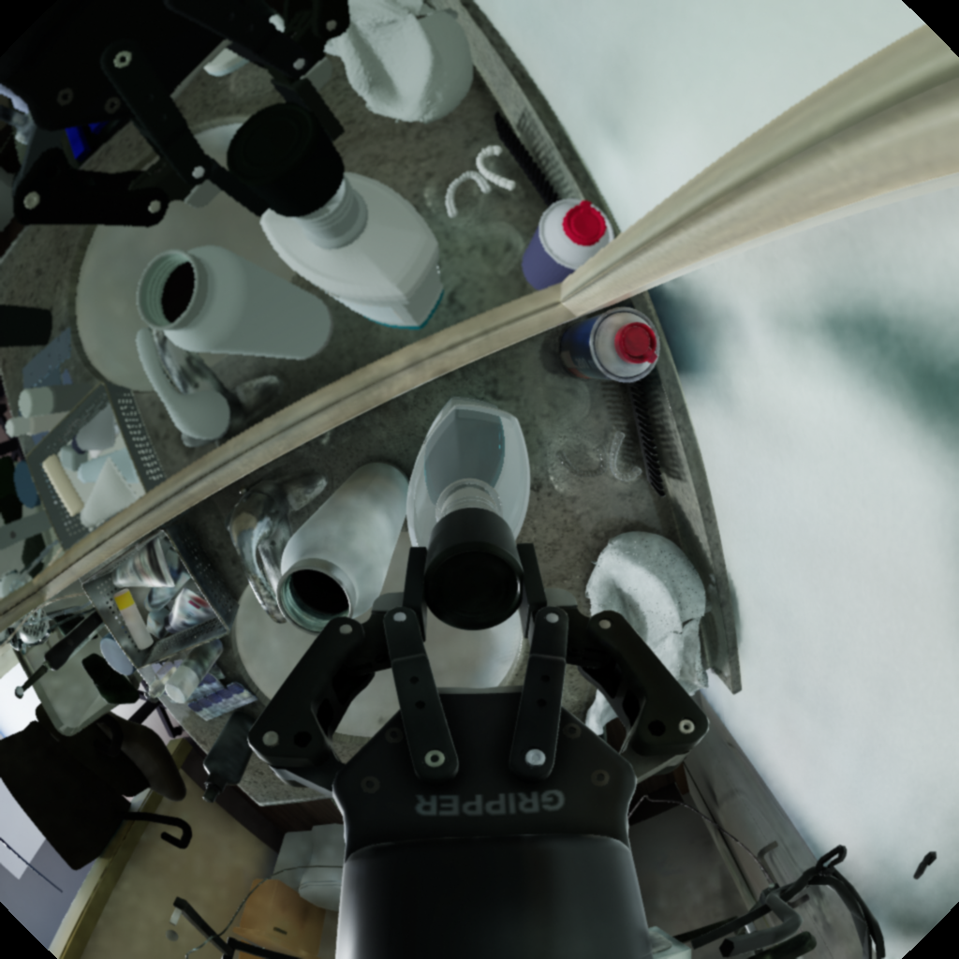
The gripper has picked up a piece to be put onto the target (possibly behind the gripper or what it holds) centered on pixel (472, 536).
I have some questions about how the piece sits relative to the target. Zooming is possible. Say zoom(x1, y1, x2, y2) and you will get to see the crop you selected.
zoom(390, 450, 560, 620)
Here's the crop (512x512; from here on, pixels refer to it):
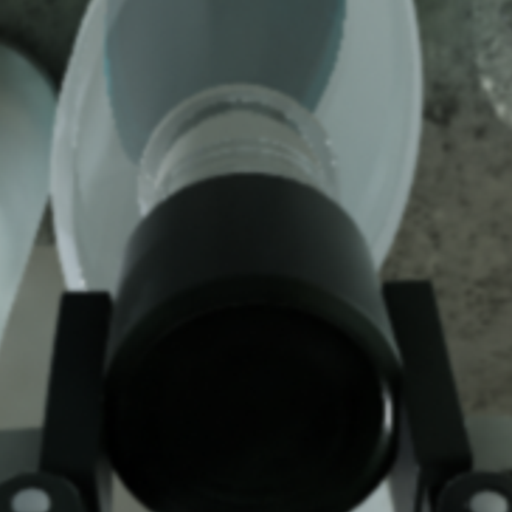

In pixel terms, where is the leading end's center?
(246, 292)

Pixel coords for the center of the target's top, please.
(247, 258)

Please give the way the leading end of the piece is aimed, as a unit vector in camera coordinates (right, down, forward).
[-0.05, -0.28, 0.96]

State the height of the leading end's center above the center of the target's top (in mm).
21 mm

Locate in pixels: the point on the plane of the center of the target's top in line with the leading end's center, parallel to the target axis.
(242, 245)

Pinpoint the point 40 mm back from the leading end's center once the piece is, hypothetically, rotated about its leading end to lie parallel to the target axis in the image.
(255, 410)

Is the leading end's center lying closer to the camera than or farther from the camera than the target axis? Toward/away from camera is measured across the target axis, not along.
Closer

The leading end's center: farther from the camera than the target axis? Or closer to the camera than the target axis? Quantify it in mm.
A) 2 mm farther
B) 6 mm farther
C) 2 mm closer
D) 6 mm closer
C

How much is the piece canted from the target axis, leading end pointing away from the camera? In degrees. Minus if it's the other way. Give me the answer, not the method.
-3

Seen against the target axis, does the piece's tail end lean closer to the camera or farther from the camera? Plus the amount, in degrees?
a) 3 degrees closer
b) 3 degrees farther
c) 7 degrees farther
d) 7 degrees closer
b
